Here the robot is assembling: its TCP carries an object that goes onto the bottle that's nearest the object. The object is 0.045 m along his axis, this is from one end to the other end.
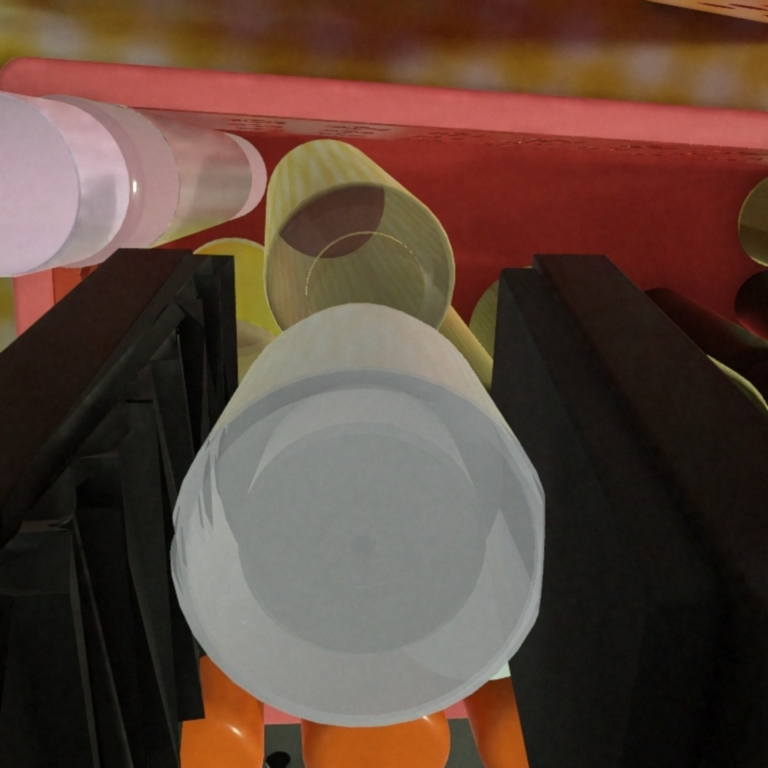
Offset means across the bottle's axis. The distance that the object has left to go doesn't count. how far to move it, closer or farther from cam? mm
closer, 2 mm
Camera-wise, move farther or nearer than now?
Nearer
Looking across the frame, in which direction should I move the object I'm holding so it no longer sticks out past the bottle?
To the right.
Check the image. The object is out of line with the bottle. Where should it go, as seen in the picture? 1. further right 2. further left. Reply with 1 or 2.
1
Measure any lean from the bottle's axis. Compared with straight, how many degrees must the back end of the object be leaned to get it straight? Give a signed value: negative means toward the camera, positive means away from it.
+10°
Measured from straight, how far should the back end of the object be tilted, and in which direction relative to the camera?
10°, away from the camera
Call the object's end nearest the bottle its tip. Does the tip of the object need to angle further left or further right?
Further left
